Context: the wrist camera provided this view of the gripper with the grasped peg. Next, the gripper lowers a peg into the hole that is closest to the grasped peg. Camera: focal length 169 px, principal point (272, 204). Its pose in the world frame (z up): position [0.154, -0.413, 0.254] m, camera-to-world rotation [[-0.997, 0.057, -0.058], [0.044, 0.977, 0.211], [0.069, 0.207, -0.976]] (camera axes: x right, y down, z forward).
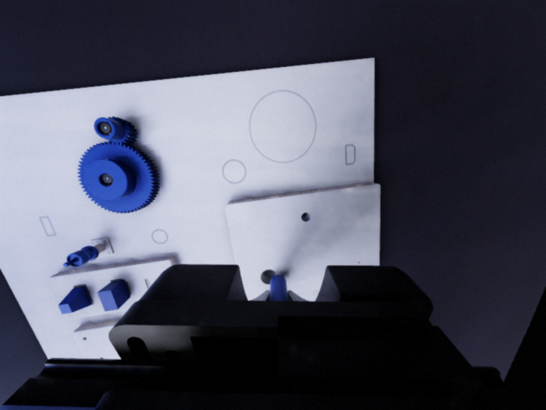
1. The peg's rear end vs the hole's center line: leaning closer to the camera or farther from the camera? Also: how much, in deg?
closer, 10 degrees

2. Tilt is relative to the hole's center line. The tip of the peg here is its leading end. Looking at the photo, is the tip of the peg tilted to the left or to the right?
To the right.

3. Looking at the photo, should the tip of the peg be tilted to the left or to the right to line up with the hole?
To the left.

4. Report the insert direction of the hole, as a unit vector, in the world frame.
[0.00, 0.00, -1.00]

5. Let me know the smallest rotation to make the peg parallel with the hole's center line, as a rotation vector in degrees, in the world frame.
[-9, -5, 0]

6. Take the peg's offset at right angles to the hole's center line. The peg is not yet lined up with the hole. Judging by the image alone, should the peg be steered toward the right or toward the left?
Toward the left

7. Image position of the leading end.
(278, 282)

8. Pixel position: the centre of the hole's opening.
(269, 277)

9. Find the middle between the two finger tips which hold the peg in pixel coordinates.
(278, 294)

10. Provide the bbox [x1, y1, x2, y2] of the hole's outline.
[260, 269, 277, 284]

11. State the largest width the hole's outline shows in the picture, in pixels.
16 px

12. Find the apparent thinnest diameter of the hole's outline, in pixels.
14 px

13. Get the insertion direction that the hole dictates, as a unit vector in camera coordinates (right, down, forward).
[-0.07, -0.21, 0.98]

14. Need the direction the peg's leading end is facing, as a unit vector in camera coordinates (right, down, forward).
[0.02, -0.05, 1.00]

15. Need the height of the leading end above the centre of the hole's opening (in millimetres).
6.4 mm

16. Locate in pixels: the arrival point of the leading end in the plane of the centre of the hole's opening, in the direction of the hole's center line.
(277, 278)
